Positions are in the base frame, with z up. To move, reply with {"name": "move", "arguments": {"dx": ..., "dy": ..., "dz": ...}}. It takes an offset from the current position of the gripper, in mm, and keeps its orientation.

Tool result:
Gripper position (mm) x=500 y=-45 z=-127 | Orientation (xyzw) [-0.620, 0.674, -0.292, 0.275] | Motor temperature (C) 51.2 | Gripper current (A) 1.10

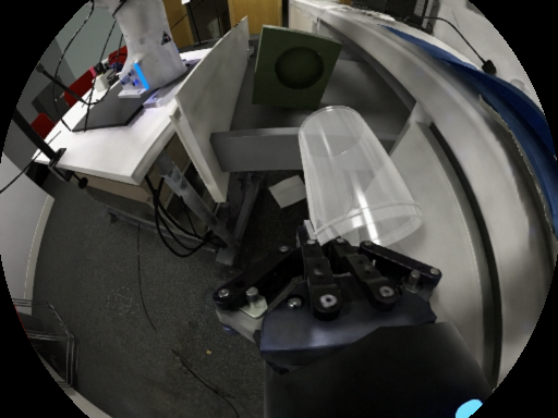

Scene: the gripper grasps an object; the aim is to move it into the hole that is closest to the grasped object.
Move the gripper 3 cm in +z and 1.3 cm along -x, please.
{"name": "move", "arguments": {"dx": -13, "dy": 0, "dz": 30}}
